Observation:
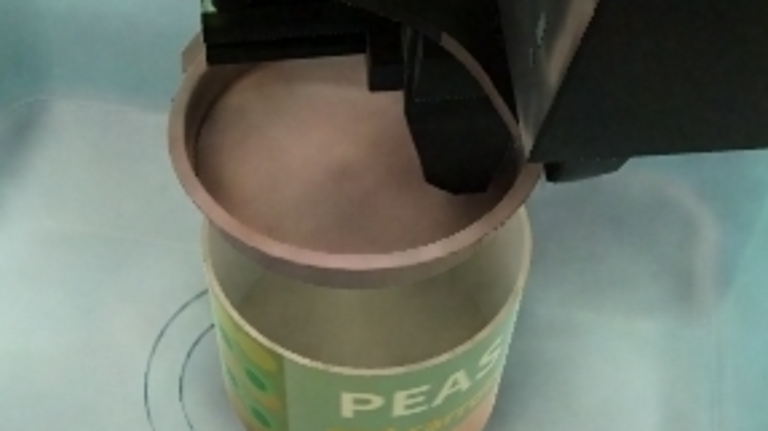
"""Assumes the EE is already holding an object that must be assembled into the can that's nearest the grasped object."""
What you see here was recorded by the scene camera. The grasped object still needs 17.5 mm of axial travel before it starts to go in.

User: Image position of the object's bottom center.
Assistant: x=350, y=158
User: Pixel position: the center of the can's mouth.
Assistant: x=361, y=229
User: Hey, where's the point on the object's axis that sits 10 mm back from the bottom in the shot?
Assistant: x=351, y=121
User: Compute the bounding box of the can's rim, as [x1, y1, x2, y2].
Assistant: [208, 111, 524, 368]
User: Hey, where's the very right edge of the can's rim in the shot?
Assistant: x=526, y=235
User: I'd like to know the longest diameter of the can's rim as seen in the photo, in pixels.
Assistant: 318
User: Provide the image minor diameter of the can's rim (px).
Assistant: 257
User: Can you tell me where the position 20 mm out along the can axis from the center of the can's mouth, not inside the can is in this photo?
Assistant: x=363, y=168
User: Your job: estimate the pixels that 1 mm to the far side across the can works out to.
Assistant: 4.2
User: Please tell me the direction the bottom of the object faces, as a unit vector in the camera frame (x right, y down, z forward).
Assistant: [0.14, 0.65, 0.75]
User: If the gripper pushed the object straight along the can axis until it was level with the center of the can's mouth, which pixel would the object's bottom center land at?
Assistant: x=349, y=212
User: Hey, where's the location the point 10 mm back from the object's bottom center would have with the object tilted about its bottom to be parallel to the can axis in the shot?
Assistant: x=350, y=124
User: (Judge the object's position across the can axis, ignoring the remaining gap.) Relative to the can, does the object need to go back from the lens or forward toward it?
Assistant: Forward toward the lens, 4 mm.
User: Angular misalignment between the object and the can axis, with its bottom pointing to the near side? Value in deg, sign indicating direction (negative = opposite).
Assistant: 4
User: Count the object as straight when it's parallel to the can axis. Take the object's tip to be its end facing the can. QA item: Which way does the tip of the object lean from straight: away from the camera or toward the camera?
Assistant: The tip leans 4° toward the camera.
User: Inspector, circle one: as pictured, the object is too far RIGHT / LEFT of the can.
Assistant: Left
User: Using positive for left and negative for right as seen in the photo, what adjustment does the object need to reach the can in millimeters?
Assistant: -2 mm
